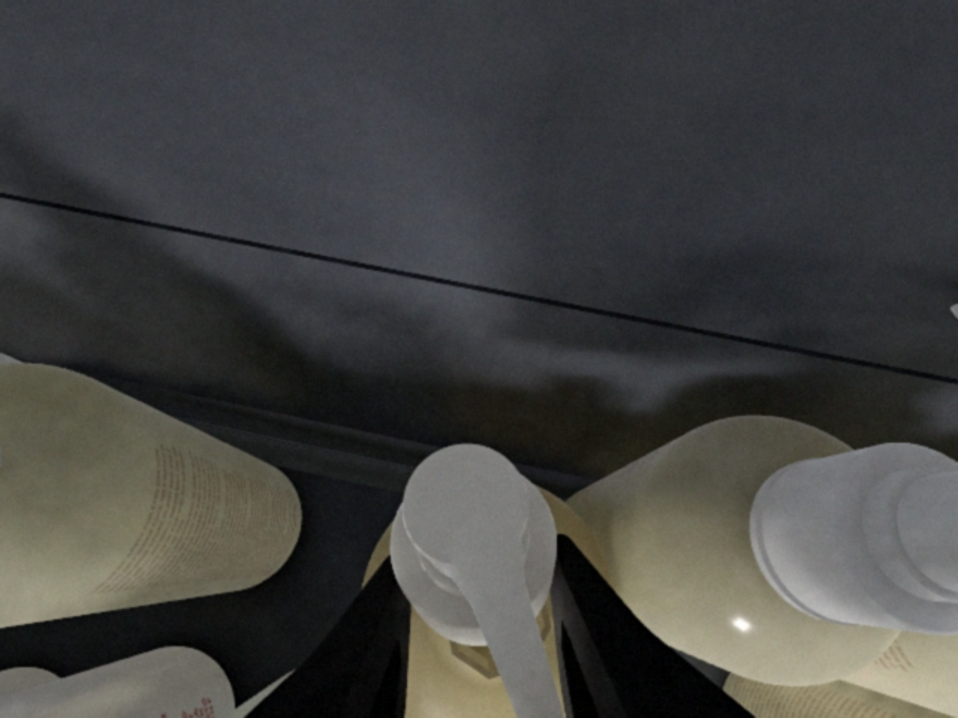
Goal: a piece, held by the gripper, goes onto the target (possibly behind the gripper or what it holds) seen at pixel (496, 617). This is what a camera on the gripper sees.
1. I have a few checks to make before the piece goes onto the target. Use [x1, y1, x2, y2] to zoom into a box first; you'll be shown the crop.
[330, 328, 720, 718]
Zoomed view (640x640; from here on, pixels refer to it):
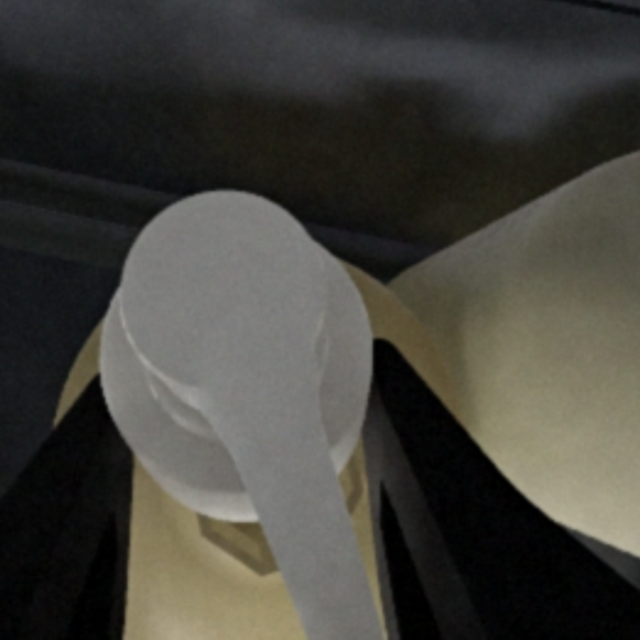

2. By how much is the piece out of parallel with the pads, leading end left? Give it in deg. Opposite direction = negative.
-1

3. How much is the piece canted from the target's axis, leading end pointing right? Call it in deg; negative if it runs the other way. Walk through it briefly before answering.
Leading end at [244, 388]
30 mm back along its center line: [229, 317]
If it were straight, that would be at [254, 392]
The difference has a component of 25.5 px left
At about 10.68 px/mm, that's 25.5 / 10.68 = 2.4 mm
Its tail end leans asin(2.4 / 30) = 5° that way, so its leading end points right
Answer: 5

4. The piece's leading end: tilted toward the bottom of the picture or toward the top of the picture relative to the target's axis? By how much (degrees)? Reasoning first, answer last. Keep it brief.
Leading end at [244, 388]
30 mm back along its center line: [229, 317]
If it were straight, that would be at [254, 392]
The difference has a component of 75.5 px toward the top of the picture
At about 11.23 px/mm, that's 75.5 / 11.23 = 6.7 mm
Its tail end leans asin(6.7 / 30) = 13° that way, so its leading end points toward the bottom of the picture
Answer: down, 13°

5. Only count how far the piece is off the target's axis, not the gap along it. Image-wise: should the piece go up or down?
Down

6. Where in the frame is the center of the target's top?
[274, 475]

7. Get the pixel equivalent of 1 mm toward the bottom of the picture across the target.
8.1

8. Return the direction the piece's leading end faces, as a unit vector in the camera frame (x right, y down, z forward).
[0.05, 0.53, 0.85]

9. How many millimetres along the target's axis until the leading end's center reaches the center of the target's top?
Can't tell exactly from nearly end-on: probably 10 to 24 mm. A look from the side would help.

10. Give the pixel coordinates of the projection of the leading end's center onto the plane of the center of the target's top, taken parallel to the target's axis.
[241, 386]

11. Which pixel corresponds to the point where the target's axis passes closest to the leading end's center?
[282, 489]

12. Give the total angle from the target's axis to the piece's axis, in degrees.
14°
